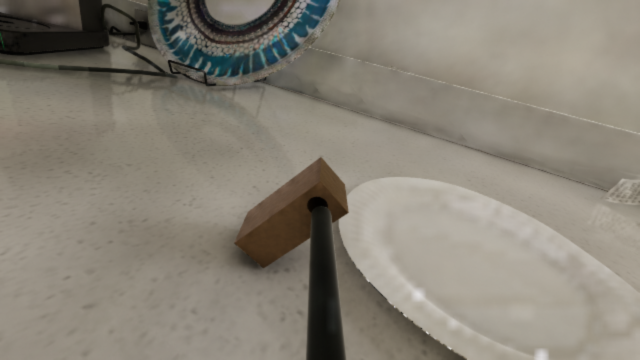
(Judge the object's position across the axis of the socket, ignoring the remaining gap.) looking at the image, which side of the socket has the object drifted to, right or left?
right

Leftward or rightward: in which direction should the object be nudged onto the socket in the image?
Leftward

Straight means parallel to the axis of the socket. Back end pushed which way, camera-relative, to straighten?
Away from the camera.

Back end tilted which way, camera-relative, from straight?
Toward the camera.
